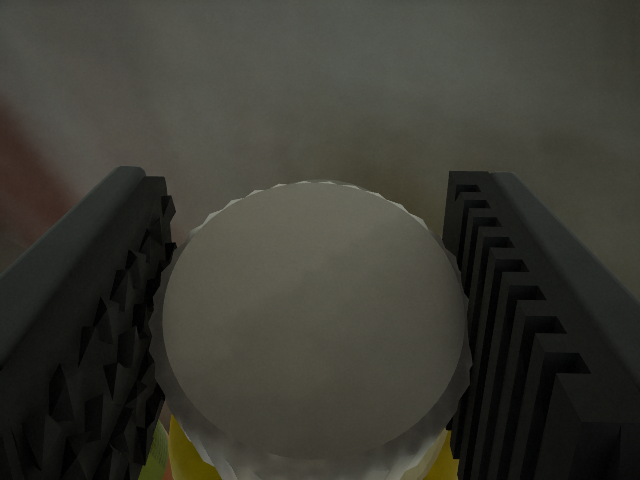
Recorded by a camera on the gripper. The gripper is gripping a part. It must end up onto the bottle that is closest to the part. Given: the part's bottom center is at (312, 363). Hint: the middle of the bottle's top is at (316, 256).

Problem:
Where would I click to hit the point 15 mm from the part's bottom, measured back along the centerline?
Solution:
(314, 306)

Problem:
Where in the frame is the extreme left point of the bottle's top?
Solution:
(217, 266)

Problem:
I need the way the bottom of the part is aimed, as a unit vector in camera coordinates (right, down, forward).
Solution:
[-0.02, 0.51, 0.86]

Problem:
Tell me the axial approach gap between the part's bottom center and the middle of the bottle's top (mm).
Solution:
2.4 mm

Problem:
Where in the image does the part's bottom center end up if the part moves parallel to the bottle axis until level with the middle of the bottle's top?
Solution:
(313, 372)

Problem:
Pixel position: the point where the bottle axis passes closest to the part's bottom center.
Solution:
(316, 246)

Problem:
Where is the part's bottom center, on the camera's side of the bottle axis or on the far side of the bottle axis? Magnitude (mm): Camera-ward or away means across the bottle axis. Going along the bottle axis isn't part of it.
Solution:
camera's side, 15.5 mm

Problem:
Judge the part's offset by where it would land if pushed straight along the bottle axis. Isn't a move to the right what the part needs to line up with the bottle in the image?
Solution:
Yes

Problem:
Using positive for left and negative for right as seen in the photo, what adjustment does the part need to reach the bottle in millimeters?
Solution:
-1.8 mm

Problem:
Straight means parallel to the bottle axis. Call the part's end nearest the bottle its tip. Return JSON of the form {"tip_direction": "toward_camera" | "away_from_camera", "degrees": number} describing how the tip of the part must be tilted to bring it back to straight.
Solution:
{"tip_direction": "toward_camera", "degrees": 3}

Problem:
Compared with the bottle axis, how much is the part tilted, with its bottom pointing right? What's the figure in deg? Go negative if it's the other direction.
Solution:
-3

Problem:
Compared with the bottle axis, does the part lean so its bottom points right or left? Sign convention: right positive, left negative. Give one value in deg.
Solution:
-3
